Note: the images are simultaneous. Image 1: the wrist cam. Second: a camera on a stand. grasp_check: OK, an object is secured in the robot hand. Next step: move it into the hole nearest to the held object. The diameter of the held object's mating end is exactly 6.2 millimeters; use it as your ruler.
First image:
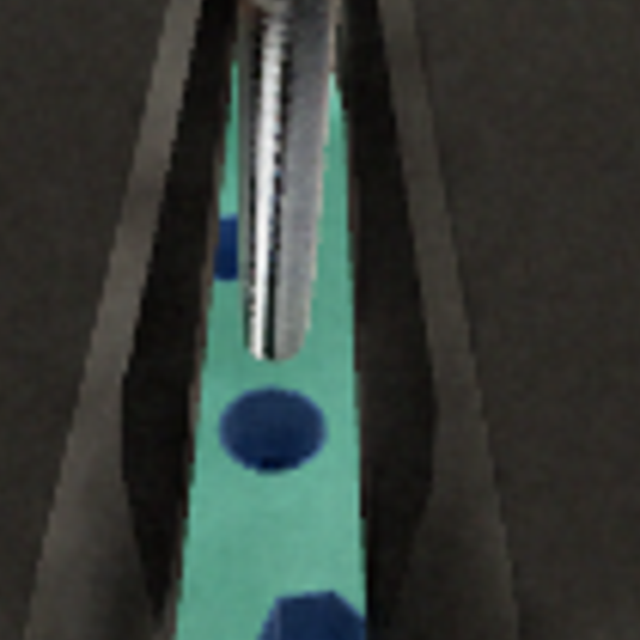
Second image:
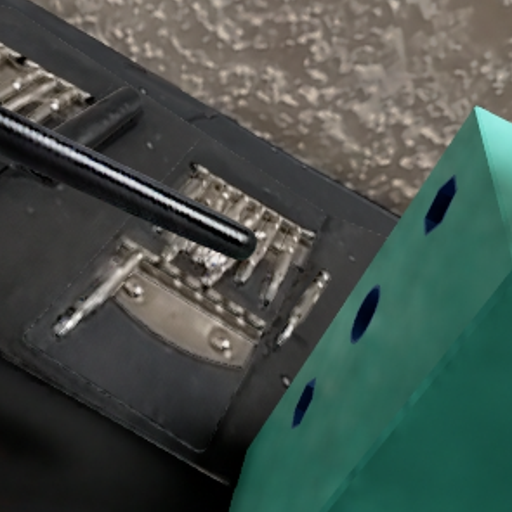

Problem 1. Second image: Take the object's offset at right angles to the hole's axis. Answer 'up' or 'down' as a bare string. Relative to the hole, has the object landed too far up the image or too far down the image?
up
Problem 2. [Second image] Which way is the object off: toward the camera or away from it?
Toward the camera, 2 mm.
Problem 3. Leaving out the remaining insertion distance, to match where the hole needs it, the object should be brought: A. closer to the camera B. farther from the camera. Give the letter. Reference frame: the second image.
B
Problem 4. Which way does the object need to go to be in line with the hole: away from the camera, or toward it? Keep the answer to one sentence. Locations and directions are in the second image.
It needs to go away from the camera.
